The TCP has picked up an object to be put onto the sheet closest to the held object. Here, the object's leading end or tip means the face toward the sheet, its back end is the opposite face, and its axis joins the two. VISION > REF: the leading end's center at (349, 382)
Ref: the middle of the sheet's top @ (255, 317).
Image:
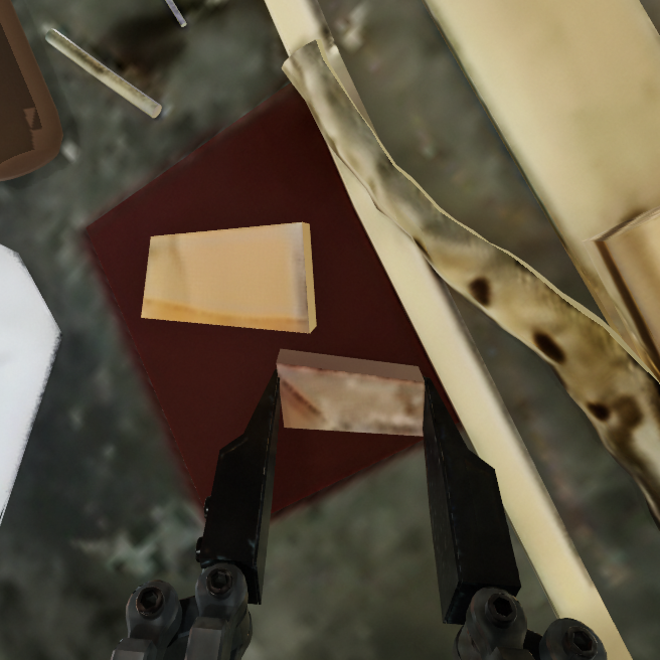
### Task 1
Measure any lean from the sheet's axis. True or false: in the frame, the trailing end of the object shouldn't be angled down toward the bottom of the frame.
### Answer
True
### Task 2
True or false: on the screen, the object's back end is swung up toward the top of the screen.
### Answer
False
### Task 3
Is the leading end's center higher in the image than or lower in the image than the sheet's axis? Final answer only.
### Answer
lower
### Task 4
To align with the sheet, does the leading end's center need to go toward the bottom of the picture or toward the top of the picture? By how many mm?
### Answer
up, 17.7 mm
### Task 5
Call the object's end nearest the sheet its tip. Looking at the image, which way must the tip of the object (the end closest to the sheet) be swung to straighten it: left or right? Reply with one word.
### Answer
right
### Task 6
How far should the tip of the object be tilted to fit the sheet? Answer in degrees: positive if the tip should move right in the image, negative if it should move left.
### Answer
+5°
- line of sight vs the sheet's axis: 15 deg
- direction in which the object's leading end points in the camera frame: [0.11, -0.17, 0.98]
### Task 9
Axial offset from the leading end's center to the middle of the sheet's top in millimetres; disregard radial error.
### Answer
Hard to tell from nearly end-on: probably 0 to 12 mm. A side view would settle it.
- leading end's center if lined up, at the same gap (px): (249, 321)
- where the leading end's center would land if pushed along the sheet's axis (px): (351, 375)
